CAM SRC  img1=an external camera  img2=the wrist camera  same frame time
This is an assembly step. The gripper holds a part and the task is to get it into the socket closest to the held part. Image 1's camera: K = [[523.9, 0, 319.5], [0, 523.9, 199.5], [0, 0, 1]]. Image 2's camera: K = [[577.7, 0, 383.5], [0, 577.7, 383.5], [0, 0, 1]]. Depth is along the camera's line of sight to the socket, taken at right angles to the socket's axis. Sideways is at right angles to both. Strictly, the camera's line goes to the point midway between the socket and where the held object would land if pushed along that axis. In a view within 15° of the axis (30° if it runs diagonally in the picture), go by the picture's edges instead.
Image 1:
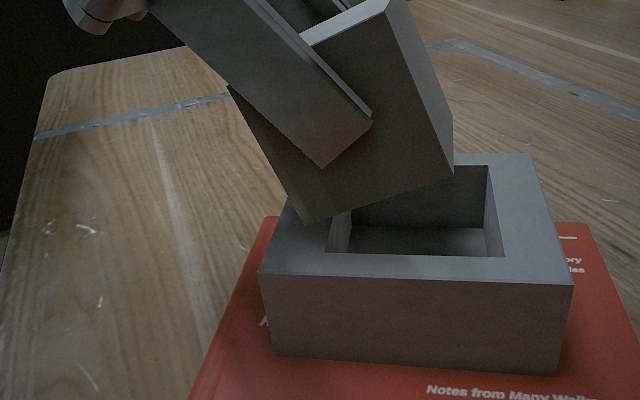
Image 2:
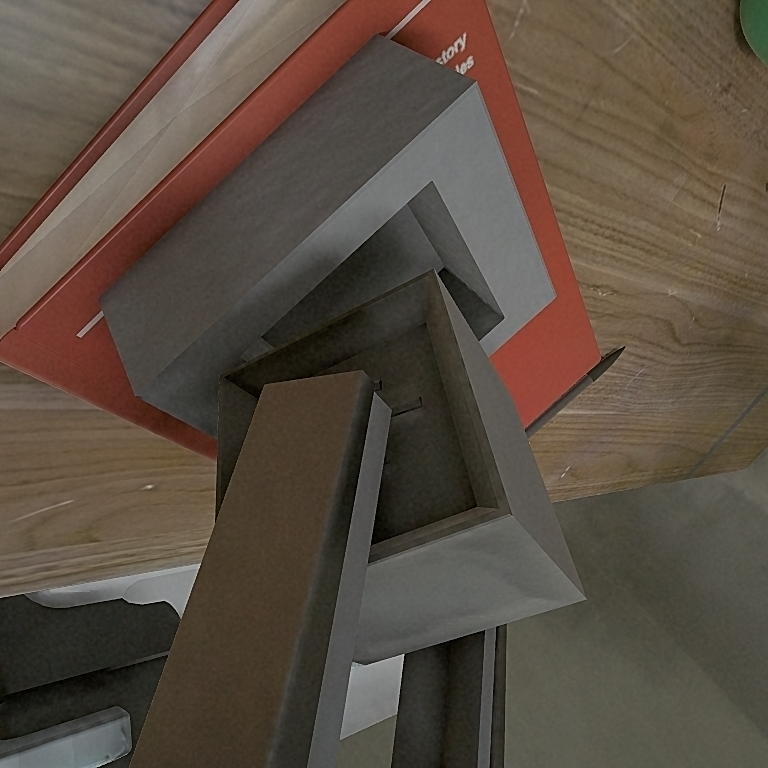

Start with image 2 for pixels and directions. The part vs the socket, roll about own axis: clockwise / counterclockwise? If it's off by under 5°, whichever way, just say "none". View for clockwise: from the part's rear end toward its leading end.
none

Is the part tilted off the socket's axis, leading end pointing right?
yes

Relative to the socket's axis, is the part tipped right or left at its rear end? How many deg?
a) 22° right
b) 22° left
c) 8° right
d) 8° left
b

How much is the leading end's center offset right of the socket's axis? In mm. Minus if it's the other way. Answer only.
-11.4

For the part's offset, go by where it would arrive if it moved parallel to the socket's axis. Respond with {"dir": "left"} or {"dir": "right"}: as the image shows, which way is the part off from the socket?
{"dir": "left"}
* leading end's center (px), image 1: (383,167)
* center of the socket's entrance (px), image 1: (413,204)
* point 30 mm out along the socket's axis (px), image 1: (413,132)
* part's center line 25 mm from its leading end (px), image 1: (355,108)
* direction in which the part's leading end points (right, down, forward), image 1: [0.44, 0.82, 0.36]
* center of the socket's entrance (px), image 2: (391,334)
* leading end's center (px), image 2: (378,387)
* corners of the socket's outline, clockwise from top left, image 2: (239,356), (432,179), (505,318), (361,445)
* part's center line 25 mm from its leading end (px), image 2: (395,475)
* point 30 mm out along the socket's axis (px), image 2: (456,405)
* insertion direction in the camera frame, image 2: [-0.50, -0.61, 0.61]
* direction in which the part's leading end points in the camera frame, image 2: [-0.15, -0.77, 0.62]
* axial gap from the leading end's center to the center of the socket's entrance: 13.9 mm
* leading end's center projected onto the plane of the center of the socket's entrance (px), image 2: (352,355)
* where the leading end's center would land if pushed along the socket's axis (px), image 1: (384,198)

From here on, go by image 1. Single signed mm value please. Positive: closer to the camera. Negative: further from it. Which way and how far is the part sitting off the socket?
-5.0

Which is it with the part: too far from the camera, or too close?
Too far from the camera, 5.0 mm.
